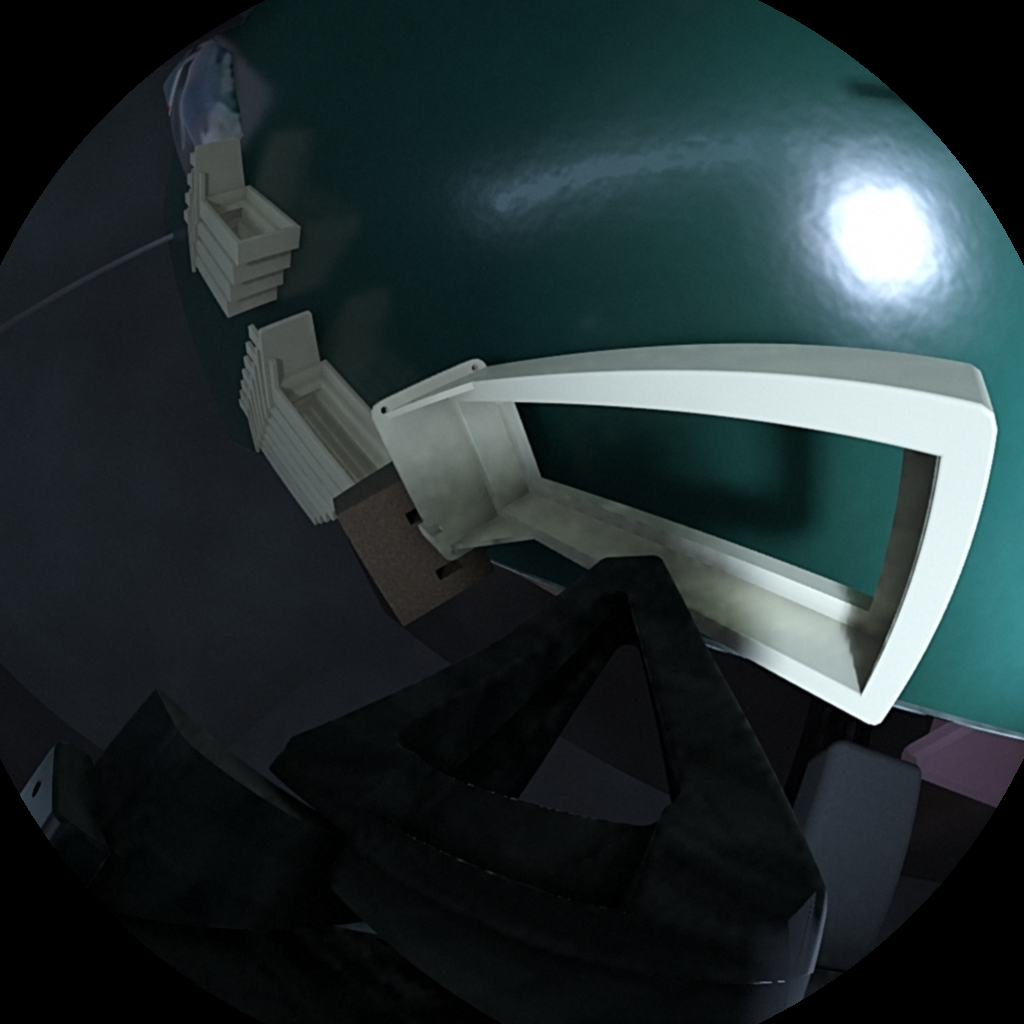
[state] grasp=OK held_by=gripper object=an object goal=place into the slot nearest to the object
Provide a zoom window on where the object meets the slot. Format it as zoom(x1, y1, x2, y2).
zoom(390, 480, 490, 580)
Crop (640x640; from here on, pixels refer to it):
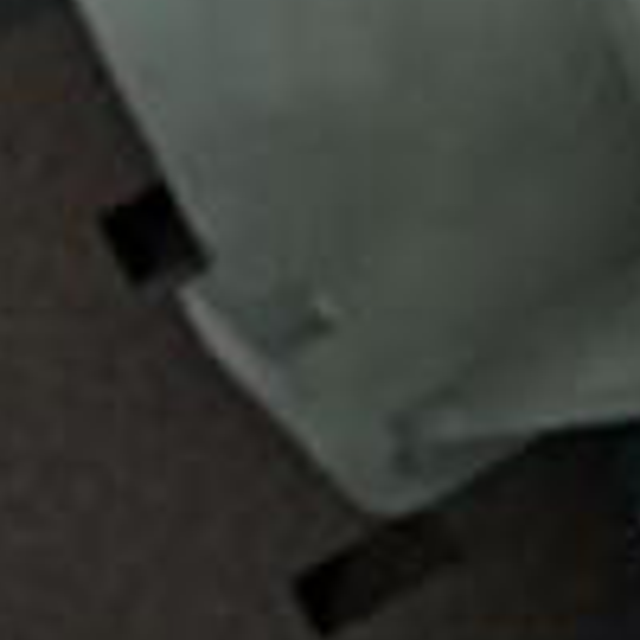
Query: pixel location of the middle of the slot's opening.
(199, 207)
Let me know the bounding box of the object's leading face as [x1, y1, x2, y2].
[175, 189, 370, 351]
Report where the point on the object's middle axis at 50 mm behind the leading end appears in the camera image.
(622, 569)
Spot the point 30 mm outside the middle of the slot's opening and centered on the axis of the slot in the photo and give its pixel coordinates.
(346, 344)
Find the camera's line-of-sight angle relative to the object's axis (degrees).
24.6°
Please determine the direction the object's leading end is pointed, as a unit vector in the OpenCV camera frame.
[-0.49, -0.25, 0.83]
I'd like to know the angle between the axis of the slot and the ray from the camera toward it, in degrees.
20.9°
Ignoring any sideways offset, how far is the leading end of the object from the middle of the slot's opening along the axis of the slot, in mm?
6 mm
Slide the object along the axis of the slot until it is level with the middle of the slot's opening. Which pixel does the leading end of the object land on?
(248, 247)
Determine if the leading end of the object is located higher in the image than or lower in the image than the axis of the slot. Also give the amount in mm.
Lower, 3 mm
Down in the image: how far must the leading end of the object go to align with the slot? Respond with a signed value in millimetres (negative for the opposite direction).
-3
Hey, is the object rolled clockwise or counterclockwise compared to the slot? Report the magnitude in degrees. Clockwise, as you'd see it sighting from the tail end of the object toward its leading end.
Counterclockwise, 1.1°
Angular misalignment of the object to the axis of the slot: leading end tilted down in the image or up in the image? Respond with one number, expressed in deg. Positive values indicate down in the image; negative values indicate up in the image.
-0.6
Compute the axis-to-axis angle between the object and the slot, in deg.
1.6°
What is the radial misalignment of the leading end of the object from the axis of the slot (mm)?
4 mm
